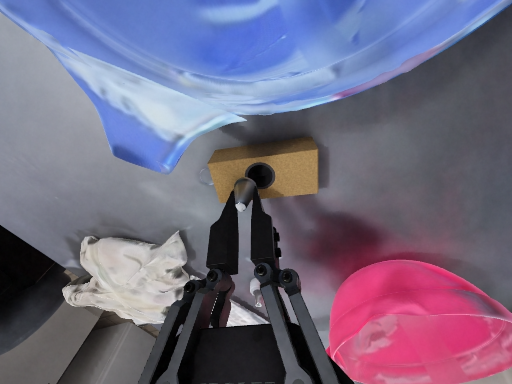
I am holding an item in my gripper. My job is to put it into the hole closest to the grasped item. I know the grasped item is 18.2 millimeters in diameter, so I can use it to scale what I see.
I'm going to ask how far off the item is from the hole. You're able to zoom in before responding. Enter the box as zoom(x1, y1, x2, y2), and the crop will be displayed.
zoom(210, 150, 310, 250)
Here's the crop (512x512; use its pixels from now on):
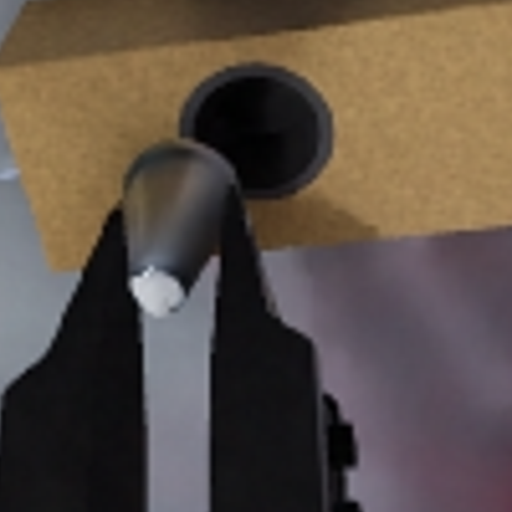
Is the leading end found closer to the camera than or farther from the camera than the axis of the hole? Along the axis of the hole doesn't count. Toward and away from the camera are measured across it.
farther
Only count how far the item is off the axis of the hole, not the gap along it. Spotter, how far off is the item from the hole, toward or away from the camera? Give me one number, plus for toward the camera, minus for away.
-10.6 mm
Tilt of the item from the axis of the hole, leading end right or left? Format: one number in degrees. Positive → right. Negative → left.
1
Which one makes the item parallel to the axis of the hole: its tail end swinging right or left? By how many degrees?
right, 1 deg
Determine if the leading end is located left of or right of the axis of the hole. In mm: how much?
left, 10.0 mm
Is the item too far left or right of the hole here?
left
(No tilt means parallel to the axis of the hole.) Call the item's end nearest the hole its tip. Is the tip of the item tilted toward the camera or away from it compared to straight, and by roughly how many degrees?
Away from the camera, 5°
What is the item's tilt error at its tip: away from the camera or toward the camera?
The tip is off by 5° away from the camera.
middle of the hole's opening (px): (256, 135)
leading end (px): (182, 193)
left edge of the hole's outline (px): (192, 126)
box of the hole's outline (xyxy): [192, 76, 320, 189]
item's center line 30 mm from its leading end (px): (156, 297)
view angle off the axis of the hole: 29 deg
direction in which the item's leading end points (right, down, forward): [0.07, -0.47, 0.88]
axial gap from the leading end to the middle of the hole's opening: 2.4 mm
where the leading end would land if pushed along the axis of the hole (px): (183, 185)
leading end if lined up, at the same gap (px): (255, 142)
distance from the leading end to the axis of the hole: 14.6 mm
